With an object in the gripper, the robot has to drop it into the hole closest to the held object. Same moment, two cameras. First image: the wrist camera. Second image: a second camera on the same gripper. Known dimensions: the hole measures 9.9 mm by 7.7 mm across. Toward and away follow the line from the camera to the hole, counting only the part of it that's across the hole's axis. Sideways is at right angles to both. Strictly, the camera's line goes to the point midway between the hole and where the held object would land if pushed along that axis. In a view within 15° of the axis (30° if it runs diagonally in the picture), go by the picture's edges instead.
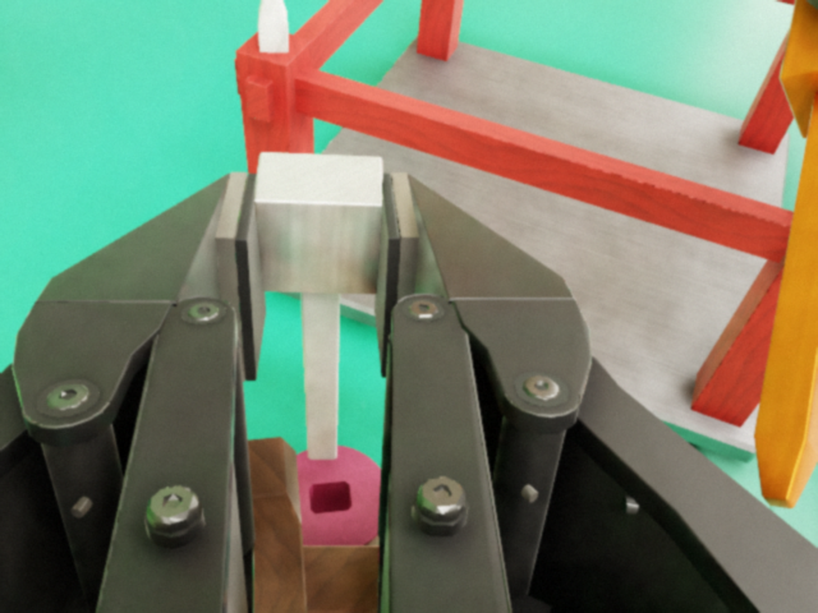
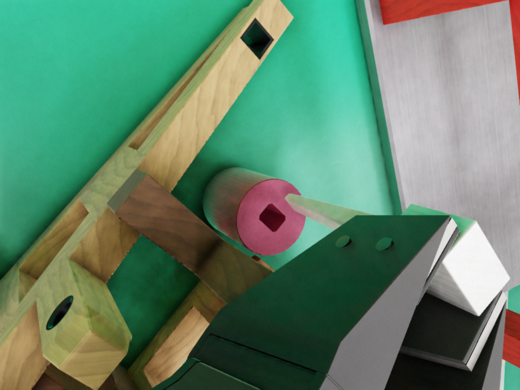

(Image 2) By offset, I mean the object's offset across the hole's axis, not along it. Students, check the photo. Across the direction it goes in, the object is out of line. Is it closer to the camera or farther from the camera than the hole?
Farther
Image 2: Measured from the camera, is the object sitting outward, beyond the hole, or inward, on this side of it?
Outward
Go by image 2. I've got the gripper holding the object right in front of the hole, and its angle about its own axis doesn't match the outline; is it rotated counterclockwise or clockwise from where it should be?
It's rotated 6.4° clockwise from where it should be.
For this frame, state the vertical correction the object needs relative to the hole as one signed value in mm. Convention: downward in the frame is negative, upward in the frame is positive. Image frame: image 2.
-8.3 mm
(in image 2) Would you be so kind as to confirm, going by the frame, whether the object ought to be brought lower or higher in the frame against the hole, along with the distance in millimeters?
Lower, 8.3 mm
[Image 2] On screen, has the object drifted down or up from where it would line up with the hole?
Up
